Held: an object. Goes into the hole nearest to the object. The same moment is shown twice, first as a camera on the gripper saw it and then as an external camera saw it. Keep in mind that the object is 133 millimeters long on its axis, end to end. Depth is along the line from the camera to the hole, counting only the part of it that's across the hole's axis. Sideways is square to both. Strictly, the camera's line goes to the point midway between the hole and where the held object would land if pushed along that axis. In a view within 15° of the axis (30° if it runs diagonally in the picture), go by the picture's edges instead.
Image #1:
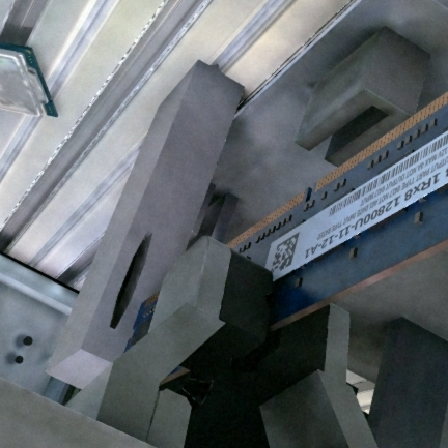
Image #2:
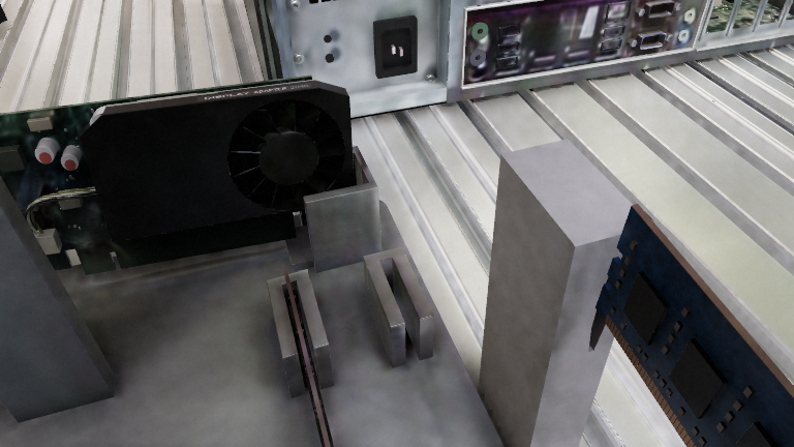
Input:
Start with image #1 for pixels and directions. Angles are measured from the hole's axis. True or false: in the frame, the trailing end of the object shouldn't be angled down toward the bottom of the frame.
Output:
False

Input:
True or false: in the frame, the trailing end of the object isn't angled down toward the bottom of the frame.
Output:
True

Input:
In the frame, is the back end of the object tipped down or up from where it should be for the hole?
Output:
up

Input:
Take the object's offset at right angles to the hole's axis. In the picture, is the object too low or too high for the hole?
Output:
It's too low in the picture.

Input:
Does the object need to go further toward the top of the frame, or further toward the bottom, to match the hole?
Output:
Further toward the top

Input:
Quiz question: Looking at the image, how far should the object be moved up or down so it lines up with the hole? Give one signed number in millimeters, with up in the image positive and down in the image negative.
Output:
+22.0 mm

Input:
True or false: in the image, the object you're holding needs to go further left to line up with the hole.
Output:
False

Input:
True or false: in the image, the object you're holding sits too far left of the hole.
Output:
True

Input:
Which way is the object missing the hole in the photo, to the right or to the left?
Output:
It's missing it to the left.

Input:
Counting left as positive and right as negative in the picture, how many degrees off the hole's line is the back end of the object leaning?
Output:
-3°

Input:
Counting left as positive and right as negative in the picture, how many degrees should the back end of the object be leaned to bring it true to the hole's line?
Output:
3°

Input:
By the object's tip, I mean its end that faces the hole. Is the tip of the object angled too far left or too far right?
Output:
Too far left
